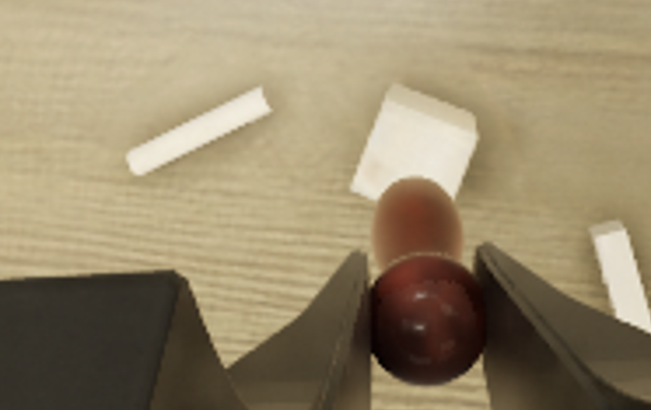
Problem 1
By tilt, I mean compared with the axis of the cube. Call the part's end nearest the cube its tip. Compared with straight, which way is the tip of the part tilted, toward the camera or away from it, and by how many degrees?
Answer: Away from the camera, 6°
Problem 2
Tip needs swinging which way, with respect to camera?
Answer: Toward the camera.
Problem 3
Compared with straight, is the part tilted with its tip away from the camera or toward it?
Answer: It's tilted with its tip away from the camera.
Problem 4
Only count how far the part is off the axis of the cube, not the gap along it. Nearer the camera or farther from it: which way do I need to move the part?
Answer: Farther from it.
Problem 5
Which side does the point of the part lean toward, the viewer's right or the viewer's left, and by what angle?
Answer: The viewer's left, 3°
